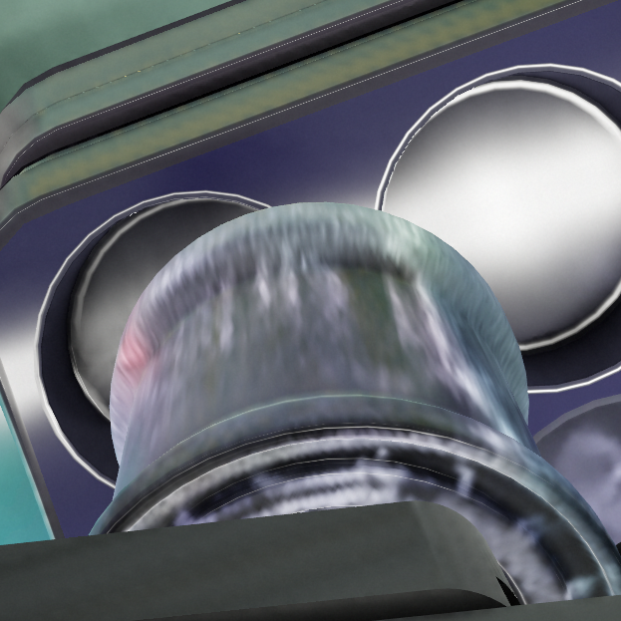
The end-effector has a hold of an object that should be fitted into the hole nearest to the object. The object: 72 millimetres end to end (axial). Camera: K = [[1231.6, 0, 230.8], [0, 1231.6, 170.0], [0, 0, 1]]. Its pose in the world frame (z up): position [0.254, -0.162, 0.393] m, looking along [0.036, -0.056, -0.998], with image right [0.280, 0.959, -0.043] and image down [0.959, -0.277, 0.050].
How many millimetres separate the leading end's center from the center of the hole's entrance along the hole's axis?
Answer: Can't tell exactly from nearly end-on: about 47 to 77 mm. A look from the side would settle it.
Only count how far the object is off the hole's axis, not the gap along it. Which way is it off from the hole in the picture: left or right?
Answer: Right
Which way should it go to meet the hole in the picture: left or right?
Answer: Left
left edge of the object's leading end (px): (115, 387)
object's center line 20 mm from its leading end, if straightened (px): (318, 414)
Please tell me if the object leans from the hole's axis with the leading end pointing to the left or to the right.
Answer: left
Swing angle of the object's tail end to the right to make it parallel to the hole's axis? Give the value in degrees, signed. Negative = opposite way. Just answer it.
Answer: -2
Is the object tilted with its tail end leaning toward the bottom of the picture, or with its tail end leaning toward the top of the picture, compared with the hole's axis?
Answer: down
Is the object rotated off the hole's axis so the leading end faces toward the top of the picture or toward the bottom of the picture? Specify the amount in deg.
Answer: 16° up
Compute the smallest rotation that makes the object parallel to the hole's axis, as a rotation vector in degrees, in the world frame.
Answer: [-3, -16, 0]
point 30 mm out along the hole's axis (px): (184, 378)
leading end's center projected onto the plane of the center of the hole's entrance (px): (307, 318)
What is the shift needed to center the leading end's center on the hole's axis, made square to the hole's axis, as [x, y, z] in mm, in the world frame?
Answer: [0.1, -27.5, 0.0]
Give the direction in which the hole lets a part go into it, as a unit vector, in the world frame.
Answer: [0.00, 0.00, -1.00]
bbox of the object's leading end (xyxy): [115, 199, 514, 553]
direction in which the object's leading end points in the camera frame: [0.01, -0.33, 0.94]
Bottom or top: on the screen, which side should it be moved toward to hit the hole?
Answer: bottom
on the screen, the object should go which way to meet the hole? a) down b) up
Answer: a
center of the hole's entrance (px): (194, 350)
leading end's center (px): (315, 386)
